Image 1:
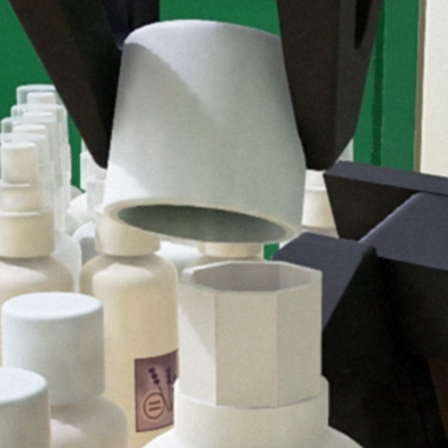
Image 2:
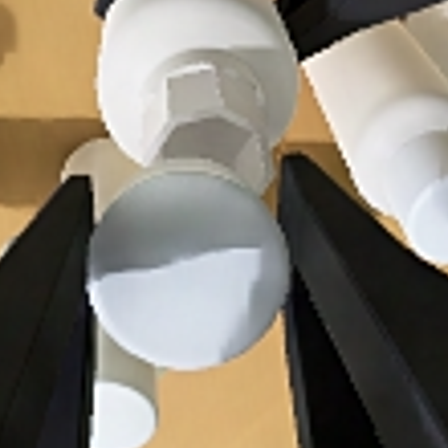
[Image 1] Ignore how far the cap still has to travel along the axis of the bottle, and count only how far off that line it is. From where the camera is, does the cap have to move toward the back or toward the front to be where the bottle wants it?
back
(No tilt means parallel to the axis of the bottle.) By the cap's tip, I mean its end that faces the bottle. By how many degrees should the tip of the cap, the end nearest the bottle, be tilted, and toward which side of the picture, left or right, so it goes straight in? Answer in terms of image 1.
5.6° to the right
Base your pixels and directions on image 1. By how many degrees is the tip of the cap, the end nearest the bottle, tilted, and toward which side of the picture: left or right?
5.6° to the left
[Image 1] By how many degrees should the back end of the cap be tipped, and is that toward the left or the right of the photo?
5.6°, toward the left.
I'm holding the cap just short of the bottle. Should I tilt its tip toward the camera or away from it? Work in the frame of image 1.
Away from the camera.
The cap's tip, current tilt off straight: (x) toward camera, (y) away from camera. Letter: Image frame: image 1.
x
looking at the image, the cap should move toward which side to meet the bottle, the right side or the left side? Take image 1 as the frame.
the right side
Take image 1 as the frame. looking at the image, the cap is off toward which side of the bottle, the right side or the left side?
the left side
